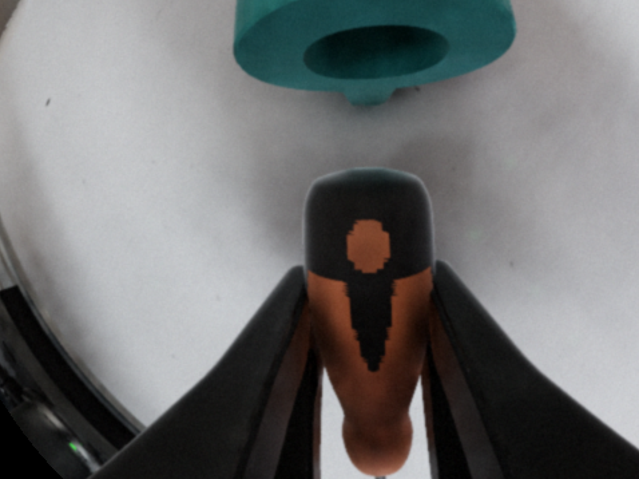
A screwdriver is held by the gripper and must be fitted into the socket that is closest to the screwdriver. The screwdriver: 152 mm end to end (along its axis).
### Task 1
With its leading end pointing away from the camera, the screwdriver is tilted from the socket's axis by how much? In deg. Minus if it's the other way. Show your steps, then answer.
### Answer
Leading end at (366, 168)
50 mm back along its center line: (374, 390)
If it were straight, that would be at (388, 400)
The difference has a component of 10.6 px further from the camera
At about 2.82 px/mm, that's 10.6 / 2.82 = 3.8 mm
Its rear end leans asin(3.8 / 50) = 4° that way, so its leading end points nearer to the camera
Answer: -4
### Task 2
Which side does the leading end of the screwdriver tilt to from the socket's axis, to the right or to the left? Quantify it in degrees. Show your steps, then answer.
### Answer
Leading end at (366, 168)
50 mm back along its center line: (374, 390)
If it were straight, that would be at (388, 400)
The difference has a component of 13.5 px to the left
At about 4.56 px/mm, that's 13.5 / 4.56 = 3.0 mm
Its rear end leans asin(3.0 / 50) = 3° that way, so its leading end points to the right
Answer: right, 3°
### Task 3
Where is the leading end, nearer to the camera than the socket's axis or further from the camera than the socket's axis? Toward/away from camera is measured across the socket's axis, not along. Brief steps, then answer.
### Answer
Leading end at (366, 168), socket at (376, 58)
Gap along the axis ≈ 18.5 mm
Pushed straight in, it lands at (358, 64)
Its miss has a component of 4.9 px further from the camera
Scale that way ≈ 1.88 px/mm
Offset = 4.9 / 1.88 = 2.6 mm
Answer: further
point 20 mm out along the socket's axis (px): (386, 176)
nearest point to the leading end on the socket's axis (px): (385, 167)
